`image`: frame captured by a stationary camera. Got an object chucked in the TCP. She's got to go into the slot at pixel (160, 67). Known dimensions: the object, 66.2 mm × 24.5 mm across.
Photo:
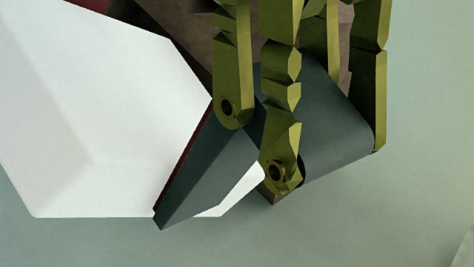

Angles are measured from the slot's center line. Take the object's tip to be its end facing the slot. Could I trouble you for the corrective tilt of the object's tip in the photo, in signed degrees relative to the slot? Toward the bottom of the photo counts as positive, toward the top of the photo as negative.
-12°
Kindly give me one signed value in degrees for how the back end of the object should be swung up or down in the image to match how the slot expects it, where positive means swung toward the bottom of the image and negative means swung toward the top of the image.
+12°
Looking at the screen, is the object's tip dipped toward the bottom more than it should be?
Yes
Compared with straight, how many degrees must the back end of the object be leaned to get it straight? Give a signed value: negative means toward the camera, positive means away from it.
+14°
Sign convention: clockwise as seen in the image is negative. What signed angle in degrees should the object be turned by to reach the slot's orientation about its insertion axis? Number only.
10
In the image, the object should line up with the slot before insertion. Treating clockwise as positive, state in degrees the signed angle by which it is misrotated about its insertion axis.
+10°
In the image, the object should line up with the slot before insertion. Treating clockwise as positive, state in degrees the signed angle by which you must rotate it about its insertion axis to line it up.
-10°
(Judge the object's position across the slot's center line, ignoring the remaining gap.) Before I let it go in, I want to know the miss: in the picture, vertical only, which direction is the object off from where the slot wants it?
Down
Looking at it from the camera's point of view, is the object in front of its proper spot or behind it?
front
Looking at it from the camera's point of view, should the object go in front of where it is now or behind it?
behind
